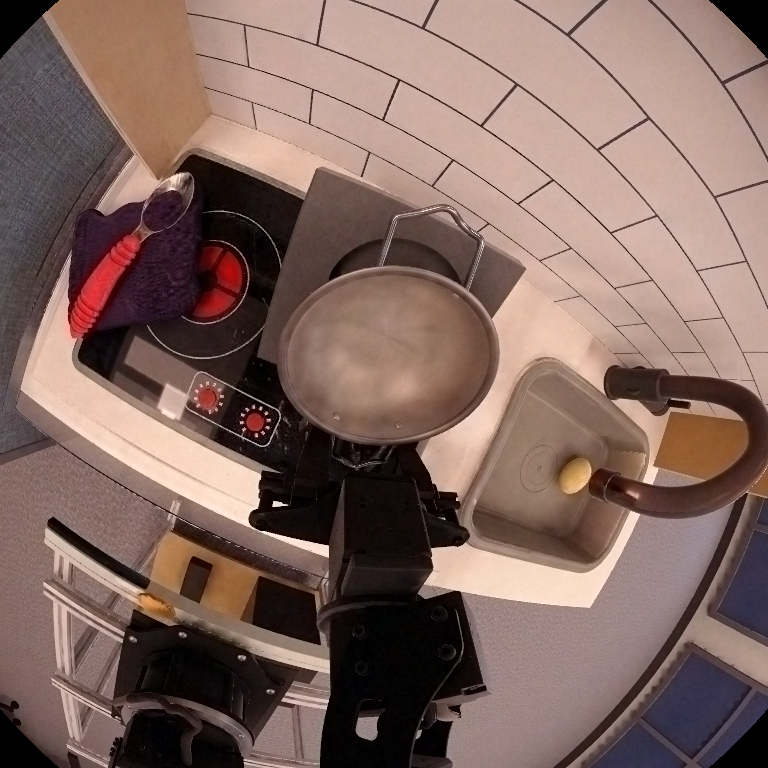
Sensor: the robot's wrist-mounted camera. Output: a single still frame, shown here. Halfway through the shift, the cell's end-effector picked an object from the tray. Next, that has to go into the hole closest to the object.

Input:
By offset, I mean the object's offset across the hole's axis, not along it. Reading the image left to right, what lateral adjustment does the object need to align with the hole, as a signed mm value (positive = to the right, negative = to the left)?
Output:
+2.8 mm
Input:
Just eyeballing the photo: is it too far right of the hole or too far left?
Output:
It's too far left.
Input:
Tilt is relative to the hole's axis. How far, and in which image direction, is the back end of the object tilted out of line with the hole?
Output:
5° to the right
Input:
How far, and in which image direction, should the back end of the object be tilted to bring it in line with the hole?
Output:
5° to the left
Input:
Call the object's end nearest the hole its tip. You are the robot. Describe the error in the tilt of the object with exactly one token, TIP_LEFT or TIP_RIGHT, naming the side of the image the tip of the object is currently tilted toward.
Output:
TIP_LEFT
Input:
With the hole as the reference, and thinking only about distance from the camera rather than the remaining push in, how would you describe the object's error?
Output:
Further from the camera than the target
